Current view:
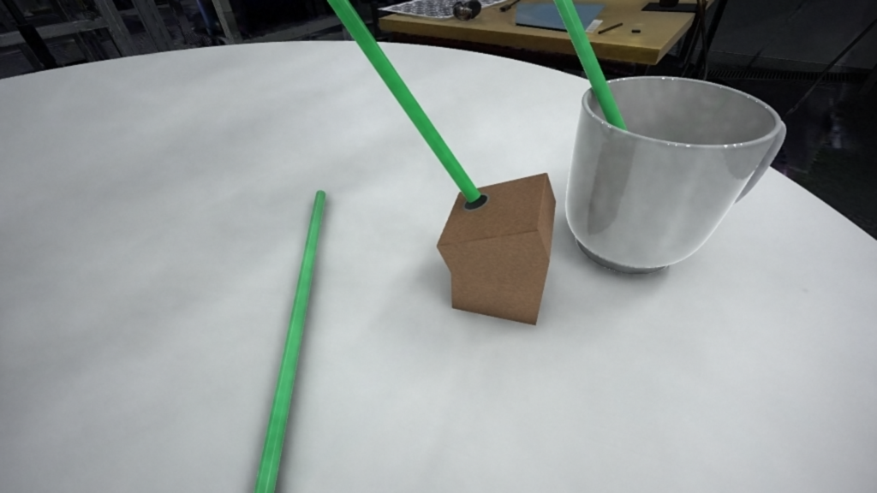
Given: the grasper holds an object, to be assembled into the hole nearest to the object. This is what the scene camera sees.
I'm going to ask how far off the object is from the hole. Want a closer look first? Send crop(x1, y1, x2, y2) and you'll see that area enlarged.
crop(410, 130, 510, 230)
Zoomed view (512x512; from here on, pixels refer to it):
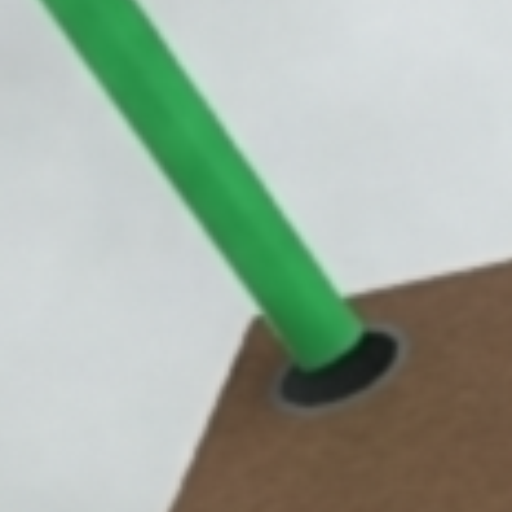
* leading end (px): (332, 348)
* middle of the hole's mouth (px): (338, 368)
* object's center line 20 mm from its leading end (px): (228, 198)
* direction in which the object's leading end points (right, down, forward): [0.57, 0.75, 0.32]
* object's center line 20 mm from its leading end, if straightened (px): (262, 192)
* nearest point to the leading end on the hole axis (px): (330, 349)
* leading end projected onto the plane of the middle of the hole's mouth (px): (340, 367)

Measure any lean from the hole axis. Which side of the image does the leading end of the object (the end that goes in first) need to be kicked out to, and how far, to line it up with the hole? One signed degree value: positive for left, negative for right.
10°

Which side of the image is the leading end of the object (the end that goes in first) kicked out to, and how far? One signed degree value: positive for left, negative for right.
-10°

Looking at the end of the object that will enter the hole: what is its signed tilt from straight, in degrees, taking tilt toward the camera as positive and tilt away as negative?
12°

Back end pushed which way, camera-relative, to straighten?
Toward the camera.
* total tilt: 16 degrees
